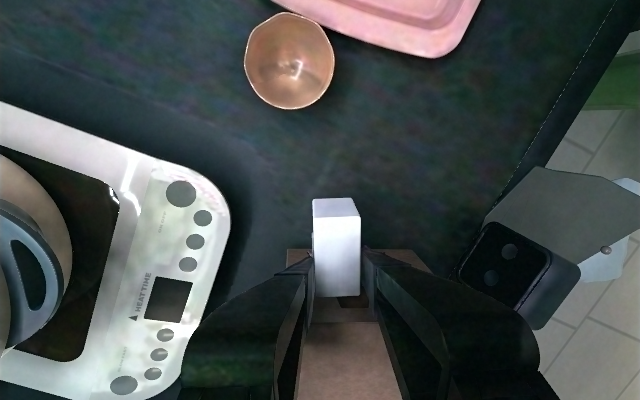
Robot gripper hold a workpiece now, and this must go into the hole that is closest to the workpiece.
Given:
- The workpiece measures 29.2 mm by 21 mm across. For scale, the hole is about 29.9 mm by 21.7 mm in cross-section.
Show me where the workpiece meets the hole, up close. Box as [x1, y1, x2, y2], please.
[210, 170, 390, 350]
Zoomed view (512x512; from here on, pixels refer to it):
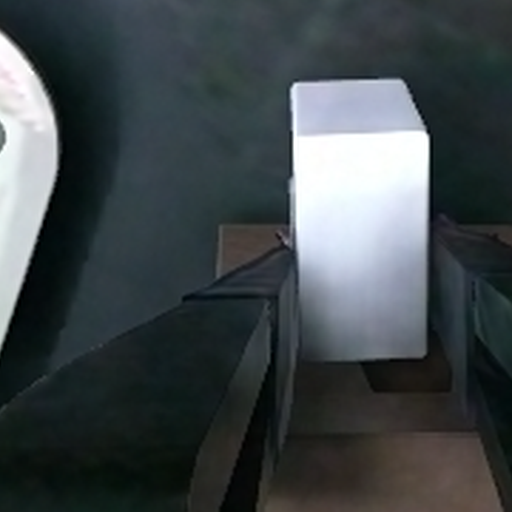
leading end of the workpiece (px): (357, 313)
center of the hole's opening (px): (419, 343)
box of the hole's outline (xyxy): [345, 301, 506, 393]
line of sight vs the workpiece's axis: 60 degrees
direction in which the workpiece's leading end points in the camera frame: [0.03, 0.96, 0.28]
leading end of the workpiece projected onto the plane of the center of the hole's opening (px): (355, 341)
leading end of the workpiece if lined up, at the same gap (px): (421, 314)
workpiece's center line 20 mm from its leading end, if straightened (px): (363, 200)

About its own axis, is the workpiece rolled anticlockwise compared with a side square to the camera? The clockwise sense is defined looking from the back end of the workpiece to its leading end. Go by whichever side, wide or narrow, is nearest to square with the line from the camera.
yes

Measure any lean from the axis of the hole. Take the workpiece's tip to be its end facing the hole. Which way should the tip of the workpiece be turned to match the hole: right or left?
Left

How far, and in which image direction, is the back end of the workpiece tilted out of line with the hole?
3° to the left

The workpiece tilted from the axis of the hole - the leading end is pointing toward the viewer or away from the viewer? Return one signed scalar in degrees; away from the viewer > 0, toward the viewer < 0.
3

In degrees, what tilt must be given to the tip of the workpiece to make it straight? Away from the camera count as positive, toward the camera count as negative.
-3°

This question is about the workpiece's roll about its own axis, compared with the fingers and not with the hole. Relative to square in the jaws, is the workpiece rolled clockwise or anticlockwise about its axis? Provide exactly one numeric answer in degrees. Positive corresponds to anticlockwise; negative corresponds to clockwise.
1

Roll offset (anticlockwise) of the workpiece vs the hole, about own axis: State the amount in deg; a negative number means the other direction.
-2
